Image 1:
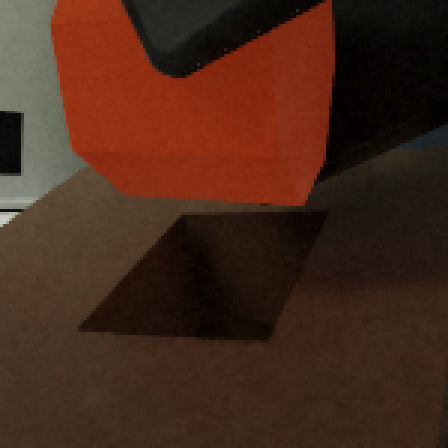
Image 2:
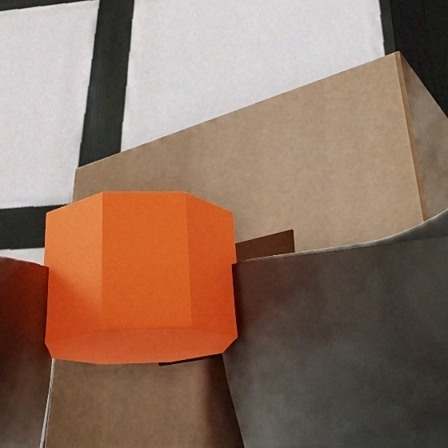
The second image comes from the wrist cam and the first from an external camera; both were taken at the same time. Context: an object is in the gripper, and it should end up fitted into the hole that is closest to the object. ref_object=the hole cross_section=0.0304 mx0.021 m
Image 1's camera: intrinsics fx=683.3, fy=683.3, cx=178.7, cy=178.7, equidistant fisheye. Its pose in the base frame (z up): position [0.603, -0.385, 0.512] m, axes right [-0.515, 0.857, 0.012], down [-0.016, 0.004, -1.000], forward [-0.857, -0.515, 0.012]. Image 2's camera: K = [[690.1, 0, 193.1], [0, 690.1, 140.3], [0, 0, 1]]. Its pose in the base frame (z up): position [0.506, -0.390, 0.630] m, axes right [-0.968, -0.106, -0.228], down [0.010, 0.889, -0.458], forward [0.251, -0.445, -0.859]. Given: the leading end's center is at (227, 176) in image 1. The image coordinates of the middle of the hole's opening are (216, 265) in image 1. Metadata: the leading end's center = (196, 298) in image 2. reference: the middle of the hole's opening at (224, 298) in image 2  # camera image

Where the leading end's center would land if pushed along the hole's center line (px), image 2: (229, 313)
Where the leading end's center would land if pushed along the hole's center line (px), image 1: (241, 261)
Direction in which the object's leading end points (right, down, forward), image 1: [0.11, 0.91, 0.39]
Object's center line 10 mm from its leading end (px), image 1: (218, 89)
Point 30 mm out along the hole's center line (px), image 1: (167, 6)
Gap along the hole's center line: 10.5 mm
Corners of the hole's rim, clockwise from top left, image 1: (182, 213), (329, 210), (267, 342), (75, 329)

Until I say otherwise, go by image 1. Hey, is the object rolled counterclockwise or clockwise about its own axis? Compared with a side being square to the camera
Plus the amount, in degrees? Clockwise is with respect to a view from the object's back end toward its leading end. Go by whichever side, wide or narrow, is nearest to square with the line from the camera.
Clockwise, 20°

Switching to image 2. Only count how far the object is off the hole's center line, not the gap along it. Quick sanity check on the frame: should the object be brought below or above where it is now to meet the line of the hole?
Above

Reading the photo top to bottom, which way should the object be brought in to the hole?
Toward the top
